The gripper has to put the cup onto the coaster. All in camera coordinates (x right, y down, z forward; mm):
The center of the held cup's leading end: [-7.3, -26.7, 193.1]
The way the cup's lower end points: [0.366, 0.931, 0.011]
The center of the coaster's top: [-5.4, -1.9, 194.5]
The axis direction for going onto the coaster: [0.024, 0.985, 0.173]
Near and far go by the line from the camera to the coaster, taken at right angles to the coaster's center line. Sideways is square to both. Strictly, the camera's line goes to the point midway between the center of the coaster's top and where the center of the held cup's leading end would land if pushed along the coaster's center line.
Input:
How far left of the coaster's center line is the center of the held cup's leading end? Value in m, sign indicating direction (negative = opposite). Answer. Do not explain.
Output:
+0.0013

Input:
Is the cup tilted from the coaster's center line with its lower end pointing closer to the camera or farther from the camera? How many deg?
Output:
10° closer

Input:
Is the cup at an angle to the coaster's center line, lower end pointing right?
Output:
Yes

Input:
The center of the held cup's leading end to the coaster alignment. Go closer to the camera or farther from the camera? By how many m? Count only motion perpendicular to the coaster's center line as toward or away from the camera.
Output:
0.0030 m closer
